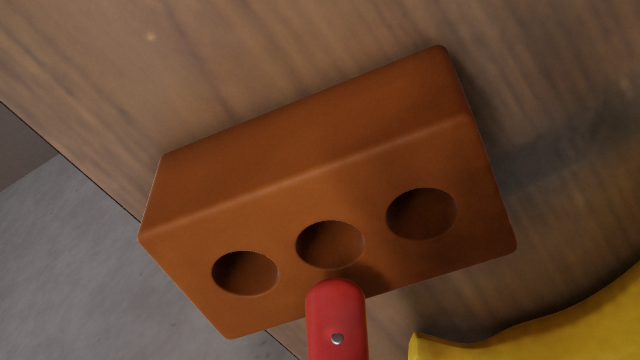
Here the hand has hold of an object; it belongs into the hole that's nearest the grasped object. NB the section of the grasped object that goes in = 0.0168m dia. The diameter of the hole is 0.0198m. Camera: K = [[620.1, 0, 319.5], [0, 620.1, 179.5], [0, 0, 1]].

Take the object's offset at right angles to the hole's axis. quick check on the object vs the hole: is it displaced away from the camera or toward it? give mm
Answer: away from the camera, 5 mm
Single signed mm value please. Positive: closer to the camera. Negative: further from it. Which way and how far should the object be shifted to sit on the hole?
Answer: 5
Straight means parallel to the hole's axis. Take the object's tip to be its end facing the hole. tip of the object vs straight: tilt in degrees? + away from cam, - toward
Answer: -19°
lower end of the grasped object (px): (334, 281)
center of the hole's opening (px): (330, 246)
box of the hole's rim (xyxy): [296, 220, 364, 269]
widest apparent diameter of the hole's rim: 69 px
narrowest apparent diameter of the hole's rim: 49 px
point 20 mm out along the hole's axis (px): (334, 299)
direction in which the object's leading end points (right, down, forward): [-0.04, -0.85, 0.53]
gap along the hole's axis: 1.0 cm
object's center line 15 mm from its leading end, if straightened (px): (337, 324)
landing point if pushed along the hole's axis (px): (332, 257)
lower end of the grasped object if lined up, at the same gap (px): (332, 270)
